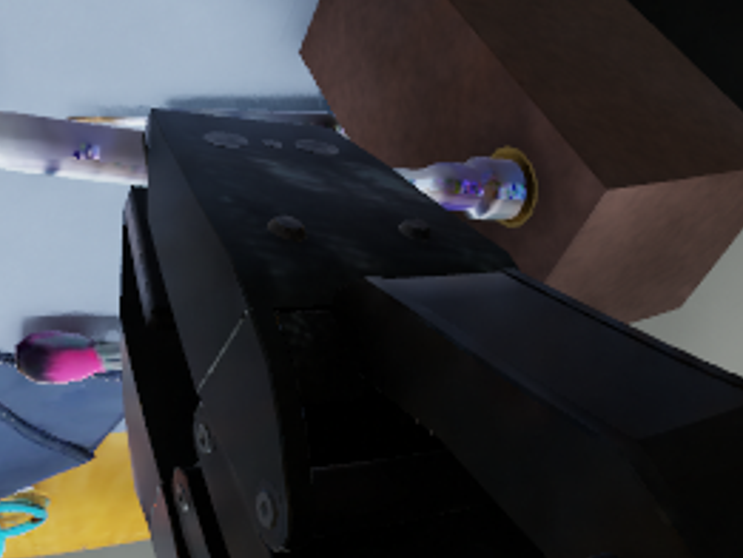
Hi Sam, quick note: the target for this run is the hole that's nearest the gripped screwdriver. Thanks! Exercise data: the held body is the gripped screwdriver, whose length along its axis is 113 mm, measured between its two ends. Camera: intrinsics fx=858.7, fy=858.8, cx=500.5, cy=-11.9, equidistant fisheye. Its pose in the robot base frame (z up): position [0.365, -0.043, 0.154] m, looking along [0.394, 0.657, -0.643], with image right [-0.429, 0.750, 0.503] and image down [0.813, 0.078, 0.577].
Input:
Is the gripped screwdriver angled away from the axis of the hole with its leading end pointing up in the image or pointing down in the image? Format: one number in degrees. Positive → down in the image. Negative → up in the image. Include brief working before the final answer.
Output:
Leading end at (505, 189)
50 mm back along its center line: (228, 169)
If it were straight, that would be at (233, 211)
The difference has a component of 42.2 px up in the image
At about 7.2 px/mm, that's 42.2 / 7.2 = 5.9 mm
Its rear end leans asin(5.9 / 50) = 7° that way, so its leading end points down in the image
=> 7
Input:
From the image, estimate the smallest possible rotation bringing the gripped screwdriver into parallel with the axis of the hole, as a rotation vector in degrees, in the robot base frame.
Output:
[-6, 0, 3]
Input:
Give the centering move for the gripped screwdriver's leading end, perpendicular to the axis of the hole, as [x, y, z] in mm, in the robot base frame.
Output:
[1.2, 0.0, -1.6]
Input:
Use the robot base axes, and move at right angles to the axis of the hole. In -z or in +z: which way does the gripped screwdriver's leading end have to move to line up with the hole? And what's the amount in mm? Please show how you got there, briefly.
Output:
Move down in the image ≈ -0.4 mm, along [0.65, 0.00, 0.76]
Move away from the camera ≈ 2.0 mm, along [0.76, 0.00, -0.65]
z: -0.4 × 0.76 + 2.0 × -0.65 = -1.6 mm
=> -z, 1.6 mm
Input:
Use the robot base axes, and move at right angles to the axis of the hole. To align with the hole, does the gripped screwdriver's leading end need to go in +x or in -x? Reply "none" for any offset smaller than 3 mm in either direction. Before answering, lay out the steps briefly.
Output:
Move down in the image ≈ -0.4 mm, along [0.65, 0.00, 0.76]
Move away from the camera ≈ 2.0 mm, along [0.76, 0.00, -0.65]
x: -0.4 × 0.65 + 2.0 × 0.76 = 1.3 mm
=> none
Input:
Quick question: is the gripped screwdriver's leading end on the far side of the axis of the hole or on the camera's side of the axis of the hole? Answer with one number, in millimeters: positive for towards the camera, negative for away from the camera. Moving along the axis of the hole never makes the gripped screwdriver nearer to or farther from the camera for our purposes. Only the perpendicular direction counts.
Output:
2.0
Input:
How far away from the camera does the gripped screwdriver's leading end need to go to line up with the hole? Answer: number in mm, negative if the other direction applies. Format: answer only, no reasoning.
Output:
2.0
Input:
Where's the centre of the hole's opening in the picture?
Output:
(508, 187)
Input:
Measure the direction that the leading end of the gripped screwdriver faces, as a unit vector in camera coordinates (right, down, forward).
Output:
[0.77, 0.18, 0.61]
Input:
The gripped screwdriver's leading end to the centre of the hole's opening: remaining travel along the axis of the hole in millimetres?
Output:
2.5 mm
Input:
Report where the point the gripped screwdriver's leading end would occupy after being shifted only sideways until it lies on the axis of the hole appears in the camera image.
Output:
(497, 188)
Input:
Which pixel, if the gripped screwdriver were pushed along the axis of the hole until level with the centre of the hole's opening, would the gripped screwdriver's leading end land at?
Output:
(516, 188)
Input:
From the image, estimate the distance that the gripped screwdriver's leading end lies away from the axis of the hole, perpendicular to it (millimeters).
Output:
2.0 mm
